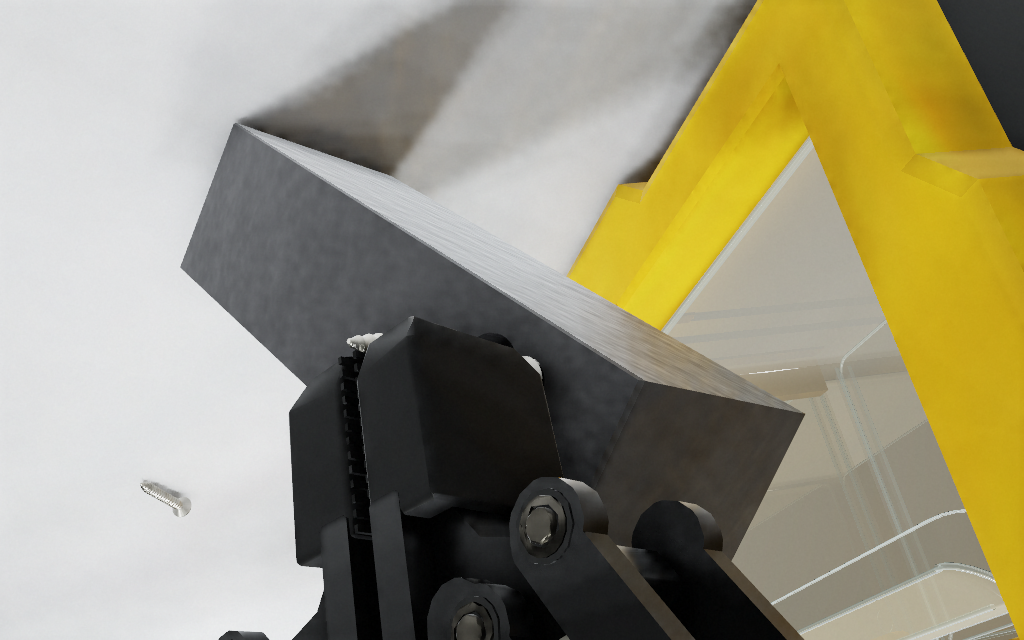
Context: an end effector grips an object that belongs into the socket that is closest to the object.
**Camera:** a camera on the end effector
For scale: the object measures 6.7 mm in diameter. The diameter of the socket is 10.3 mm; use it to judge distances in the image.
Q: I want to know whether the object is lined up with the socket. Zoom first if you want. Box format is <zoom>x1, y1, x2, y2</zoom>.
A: <zoom>250, 150, 700, 600</zoom>
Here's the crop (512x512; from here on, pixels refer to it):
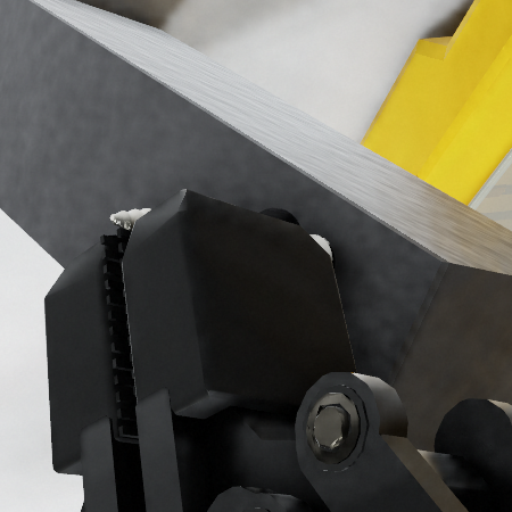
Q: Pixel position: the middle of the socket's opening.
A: [269, 256]
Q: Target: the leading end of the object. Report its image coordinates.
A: [310, 267]
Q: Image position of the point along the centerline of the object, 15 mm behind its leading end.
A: [201, 240]
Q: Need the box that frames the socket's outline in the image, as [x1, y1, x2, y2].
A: [235, 207, 305, 305]
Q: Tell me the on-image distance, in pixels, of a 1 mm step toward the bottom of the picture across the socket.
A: 9.6
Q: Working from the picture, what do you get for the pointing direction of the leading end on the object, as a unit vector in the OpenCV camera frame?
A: [0.67, 0.21, 0.71]
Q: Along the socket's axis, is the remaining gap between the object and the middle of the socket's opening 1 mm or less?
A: Yes
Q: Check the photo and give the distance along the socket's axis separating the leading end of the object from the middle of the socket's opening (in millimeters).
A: 0.3 mm
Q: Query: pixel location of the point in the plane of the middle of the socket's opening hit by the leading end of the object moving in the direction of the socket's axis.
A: [312, 268]
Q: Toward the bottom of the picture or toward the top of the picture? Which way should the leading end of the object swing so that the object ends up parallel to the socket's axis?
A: Up
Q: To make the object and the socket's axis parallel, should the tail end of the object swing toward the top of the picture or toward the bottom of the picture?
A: Down
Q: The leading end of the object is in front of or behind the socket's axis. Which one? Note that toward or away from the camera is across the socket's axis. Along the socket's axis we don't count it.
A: In front
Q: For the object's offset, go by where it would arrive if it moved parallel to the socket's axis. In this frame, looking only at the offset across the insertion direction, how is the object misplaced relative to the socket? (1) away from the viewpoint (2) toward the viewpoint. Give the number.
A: 2
